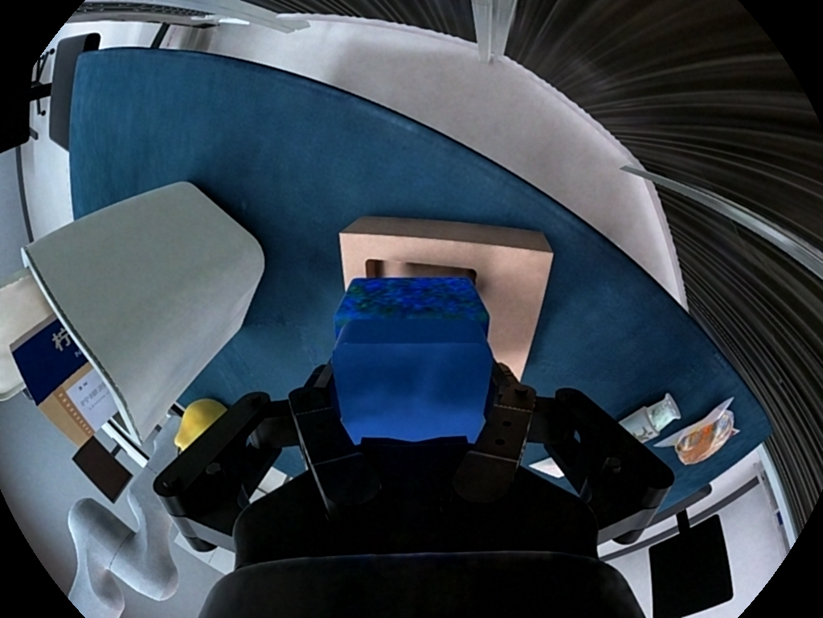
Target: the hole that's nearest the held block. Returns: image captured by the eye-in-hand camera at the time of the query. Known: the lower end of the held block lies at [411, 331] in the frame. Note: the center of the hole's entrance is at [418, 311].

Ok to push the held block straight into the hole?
Not yet. Swing the held block's rear end 10 degrees to the left and 11 degrees further from the camera, pivoting on its leading end. Then guide it straight in.
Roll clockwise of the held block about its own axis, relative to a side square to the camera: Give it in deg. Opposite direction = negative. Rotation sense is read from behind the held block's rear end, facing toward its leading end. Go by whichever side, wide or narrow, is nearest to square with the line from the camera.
1
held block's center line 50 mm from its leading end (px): [412, 388]
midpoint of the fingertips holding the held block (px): [411, 373]
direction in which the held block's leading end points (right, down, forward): [-0.01, -0.43, 0.90]
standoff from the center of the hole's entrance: 20 mm
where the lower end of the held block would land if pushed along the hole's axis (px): [418, 312]
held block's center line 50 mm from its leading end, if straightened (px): [386, 397]
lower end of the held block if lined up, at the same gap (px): [411, 330]
